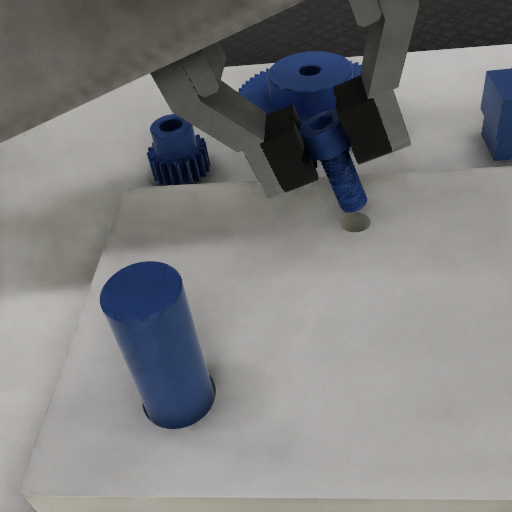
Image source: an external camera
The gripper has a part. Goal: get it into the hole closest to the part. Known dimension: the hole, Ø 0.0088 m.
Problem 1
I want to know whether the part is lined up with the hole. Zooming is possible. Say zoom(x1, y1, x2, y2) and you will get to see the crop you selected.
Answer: zoom(280, 90, 440, 250)
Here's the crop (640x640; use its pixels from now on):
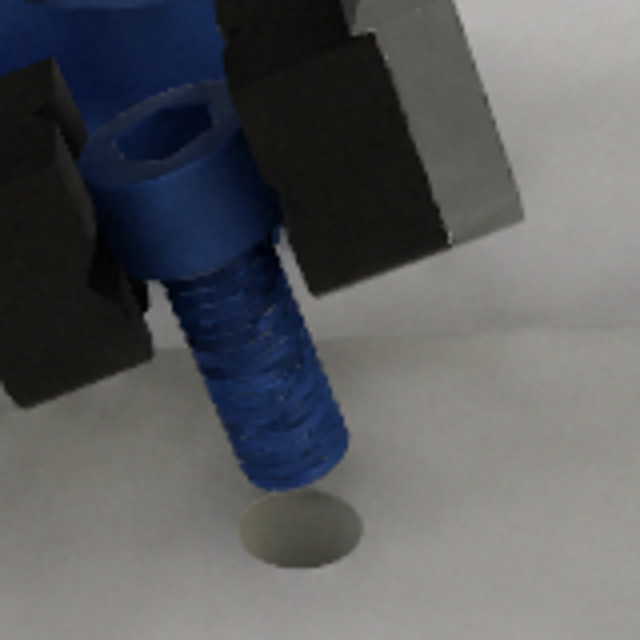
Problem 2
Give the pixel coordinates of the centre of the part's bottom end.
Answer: [296, 455]
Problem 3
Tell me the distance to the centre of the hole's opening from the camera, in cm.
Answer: 17.8 cm
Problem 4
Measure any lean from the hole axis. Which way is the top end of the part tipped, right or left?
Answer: It's tipped left.
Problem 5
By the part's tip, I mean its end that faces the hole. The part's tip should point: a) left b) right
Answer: a
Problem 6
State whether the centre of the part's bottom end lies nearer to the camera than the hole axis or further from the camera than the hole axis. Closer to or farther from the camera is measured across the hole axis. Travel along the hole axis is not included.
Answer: Further
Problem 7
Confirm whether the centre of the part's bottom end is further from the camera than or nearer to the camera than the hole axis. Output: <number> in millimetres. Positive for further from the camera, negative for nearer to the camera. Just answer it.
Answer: 2.6
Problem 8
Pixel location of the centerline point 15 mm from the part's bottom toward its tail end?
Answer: [227, 287]
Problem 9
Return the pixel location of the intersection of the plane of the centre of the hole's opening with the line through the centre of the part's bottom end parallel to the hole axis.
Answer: [296, 504]
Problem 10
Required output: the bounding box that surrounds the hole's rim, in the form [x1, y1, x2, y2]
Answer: [239, 488, 361, 566]
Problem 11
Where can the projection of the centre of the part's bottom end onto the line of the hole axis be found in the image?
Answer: [300, 478]
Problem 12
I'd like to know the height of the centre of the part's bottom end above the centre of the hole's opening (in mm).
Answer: 4.6
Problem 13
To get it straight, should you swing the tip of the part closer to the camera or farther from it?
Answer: farther
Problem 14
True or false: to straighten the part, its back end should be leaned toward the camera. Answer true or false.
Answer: true
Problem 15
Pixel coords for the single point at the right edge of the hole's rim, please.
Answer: [361, 526]
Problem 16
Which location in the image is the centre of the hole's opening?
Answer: [300, 527]
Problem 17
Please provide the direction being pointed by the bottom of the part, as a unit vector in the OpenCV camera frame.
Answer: [0.41, 0.73, 0.54]
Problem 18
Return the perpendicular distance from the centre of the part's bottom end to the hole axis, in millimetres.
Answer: 2.6
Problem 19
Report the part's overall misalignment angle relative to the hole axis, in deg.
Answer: 19
